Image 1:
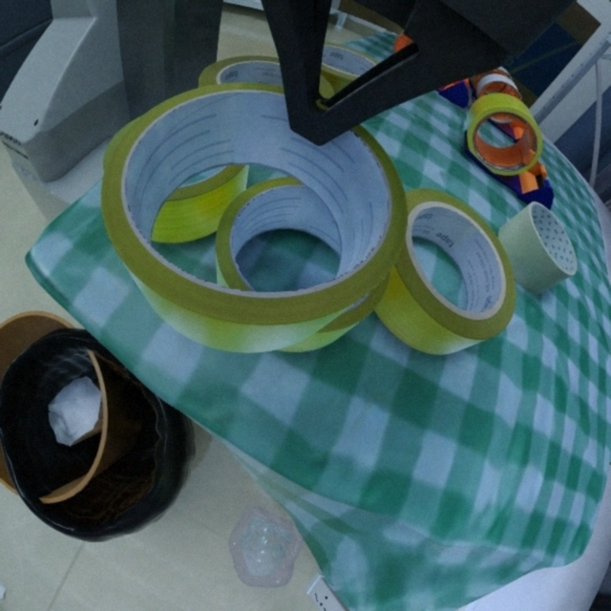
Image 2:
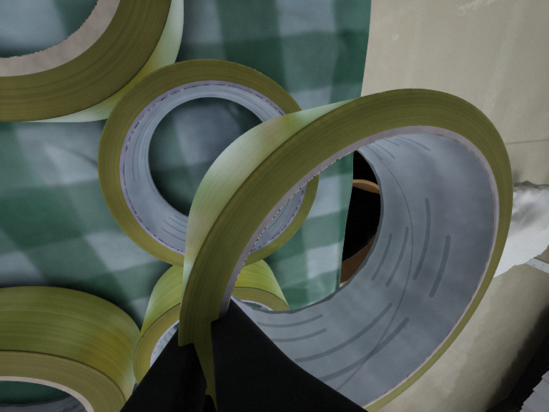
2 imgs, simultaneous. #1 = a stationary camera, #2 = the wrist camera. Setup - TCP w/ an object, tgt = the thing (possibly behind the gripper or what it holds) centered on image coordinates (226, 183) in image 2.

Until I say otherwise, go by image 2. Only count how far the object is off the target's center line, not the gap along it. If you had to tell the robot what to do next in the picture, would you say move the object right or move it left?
I'd say move it left.

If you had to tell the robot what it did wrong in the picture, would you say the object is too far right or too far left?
I'd say it's too far right.

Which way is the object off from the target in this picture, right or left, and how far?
Right, 28.5 mm

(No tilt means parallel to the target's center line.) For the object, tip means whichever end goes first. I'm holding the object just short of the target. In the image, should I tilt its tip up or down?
Up

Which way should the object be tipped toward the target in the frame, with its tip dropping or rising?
rising

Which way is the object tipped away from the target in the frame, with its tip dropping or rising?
dropping

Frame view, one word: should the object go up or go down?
up

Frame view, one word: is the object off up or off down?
down

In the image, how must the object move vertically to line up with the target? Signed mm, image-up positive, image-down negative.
+17.6 mm

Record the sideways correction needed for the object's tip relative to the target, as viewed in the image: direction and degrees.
Right, 2°

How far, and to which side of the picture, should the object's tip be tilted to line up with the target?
2° to the right

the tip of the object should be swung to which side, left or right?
right
